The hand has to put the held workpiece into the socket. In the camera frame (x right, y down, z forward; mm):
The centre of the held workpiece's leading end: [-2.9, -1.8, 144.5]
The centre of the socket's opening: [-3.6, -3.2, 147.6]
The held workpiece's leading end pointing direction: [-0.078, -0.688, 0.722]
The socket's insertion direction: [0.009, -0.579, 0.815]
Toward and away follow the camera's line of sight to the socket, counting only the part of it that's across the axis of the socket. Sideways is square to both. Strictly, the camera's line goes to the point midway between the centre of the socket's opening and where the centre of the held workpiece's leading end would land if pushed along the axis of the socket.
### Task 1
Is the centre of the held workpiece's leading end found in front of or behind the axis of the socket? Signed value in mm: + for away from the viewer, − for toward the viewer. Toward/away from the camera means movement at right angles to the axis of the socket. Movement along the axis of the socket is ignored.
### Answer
-0.7

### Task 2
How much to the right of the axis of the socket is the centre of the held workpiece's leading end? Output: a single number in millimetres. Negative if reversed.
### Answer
0.7

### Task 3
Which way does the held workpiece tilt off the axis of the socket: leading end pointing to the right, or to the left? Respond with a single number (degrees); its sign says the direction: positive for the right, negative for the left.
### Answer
-5.4

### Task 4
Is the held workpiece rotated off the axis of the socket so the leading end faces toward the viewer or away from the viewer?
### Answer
Toward
